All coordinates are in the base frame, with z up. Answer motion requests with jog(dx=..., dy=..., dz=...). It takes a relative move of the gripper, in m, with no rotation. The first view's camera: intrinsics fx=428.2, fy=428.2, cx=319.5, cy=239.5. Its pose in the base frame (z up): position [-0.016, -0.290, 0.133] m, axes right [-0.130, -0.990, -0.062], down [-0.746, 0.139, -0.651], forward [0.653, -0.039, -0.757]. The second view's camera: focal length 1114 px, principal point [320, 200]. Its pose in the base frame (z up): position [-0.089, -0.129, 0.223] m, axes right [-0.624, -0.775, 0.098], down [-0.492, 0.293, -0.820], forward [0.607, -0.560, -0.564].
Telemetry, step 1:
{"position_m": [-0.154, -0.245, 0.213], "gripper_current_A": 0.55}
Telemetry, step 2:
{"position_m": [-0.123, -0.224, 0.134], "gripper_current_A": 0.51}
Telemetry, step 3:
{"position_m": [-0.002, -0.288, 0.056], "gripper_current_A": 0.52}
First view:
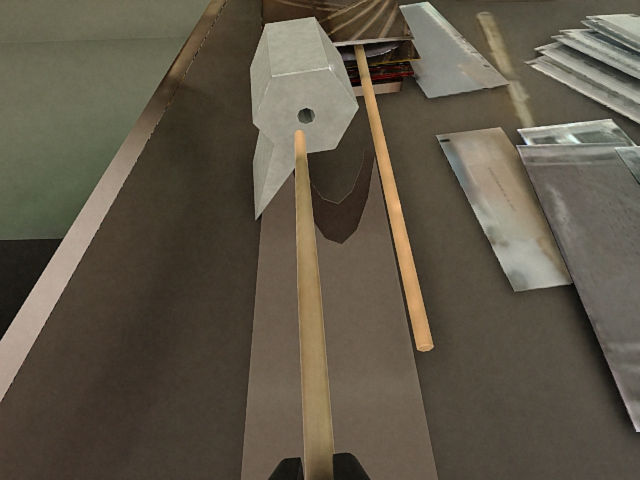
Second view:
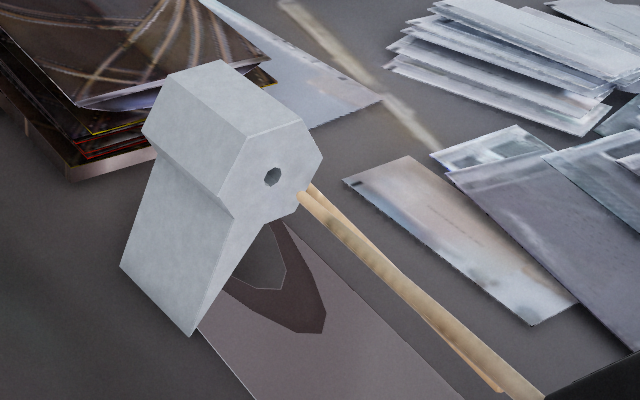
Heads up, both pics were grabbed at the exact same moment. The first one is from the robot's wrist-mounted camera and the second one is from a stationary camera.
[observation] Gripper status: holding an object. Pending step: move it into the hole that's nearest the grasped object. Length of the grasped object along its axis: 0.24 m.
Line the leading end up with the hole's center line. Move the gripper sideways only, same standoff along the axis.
jog(dx=0.000, dy=-0.004, dz=-0.005)
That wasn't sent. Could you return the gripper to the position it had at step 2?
jog(dx=-0.121, dy=0.064, dz=0.078)
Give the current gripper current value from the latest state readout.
0.52 A
